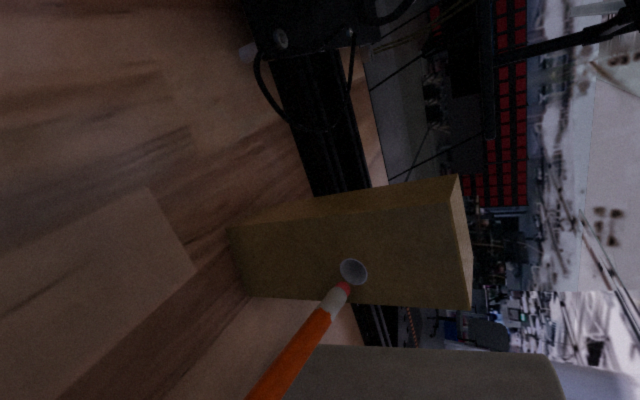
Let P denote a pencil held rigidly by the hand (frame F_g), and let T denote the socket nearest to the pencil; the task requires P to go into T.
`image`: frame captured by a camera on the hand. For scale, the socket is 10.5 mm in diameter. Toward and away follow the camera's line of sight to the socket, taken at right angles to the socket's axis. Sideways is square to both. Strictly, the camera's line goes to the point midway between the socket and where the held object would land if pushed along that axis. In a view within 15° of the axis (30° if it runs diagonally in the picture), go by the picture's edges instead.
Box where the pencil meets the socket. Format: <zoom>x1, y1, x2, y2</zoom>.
<zoom>270, 250, 390, 370</zoom>
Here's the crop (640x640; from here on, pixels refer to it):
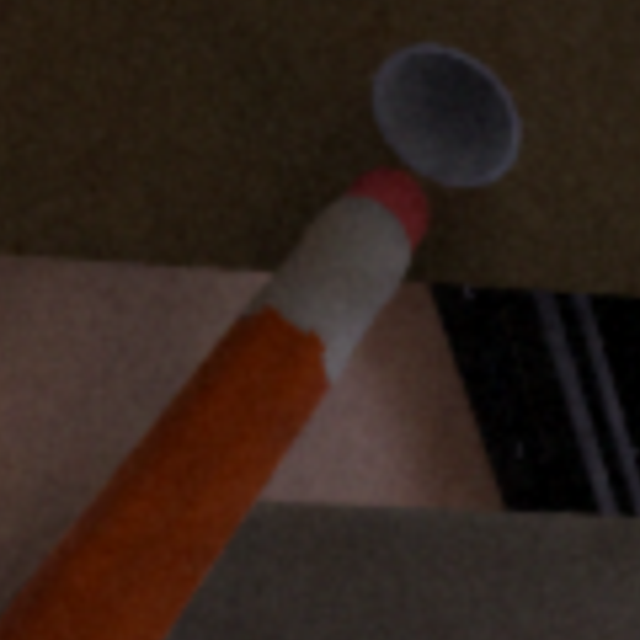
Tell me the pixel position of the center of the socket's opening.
[444, 116]
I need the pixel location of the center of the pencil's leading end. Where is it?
[394, 199]
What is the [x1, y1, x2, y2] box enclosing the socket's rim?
[379, 51, 511, 179]
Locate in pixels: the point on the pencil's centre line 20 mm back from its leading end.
[273, 366]
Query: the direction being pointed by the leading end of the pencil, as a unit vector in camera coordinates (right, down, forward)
[0.45, -0.26, 0.85]
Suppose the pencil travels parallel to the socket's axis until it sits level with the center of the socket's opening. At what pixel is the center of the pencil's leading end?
[413, 173]
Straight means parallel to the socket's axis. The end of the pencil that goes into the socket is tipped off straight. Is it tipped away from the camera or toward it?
away
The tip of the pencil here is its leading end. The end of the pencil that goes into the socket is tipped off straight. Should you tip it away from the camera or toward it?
toward
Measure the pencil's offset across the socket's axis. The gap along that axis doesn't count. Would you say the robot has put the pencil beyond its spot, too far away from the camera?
Yes
